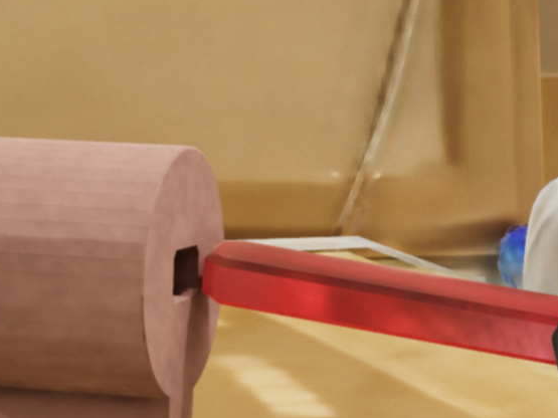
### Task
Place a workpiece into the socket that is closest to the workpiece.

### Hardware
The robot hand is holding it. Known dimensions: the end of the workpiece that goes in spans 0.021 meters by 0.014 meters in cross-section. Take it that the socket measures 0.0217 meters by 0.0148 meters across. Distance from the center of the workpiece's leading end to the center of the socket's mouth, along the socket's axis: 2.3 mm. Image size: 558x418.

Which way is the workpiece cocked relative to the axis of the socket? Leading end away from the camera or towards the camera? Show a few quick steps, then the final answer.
If it were straight, the workpiece would be seen about 72° from end-on
It's seen about 74° from end-on
Its tail end leans 74 - 72 = 2° away from the camera, so its leading end points towards the camera
Answer: Towards
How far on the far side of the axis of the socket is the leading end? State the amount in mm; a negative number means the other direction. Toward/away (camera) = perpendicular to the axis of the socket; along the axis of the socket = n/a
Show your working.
Leading end at (209, 268), socket at (186, 273)
Gap along the axis ≈ 2.3 mm
Pushed straight in, it lands at (201, 267)
Its miss has a component of 15.5 px away from the camera
Scale that way ≈ 1.1 px/mm
Offset = 15.5 / 1.1 = 14.1 mm
Answer: 14.1
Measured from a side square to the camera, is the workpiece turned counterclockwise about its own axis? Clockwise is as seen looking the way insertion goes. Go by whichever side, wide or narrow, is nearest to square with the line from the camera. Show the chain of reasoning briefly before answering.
Across its leading end, its midline runs from (208, 289) to (211, 246)
Square to the camera, that would run from (205, 290) to (213, 245)
So it's rolled about 21° counterclockwise
Answer: Yes
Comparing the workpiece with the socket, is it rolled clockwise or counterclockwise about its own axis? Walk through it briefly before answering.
Across its leading end, its midline runs from (208, 289) to (211, 246)
Matched to the socket, that would run from (206, 290) to (212, 245)
So it's rolled about 12° counterclockwise
Answer: Counterclockwise
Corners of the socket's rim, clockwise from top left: (174, 250), (199, 244), (197, 295), (172, 304)
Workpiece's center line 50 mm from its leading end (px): (378, 298)
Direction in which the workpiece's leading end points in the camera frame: [-0.96, -0.17, 0.24]
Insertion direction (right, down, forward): [-0.96, -0.05, 0.26]
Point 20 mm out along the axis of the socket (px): (254, 278)
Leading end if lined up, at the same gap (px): (193, 274)
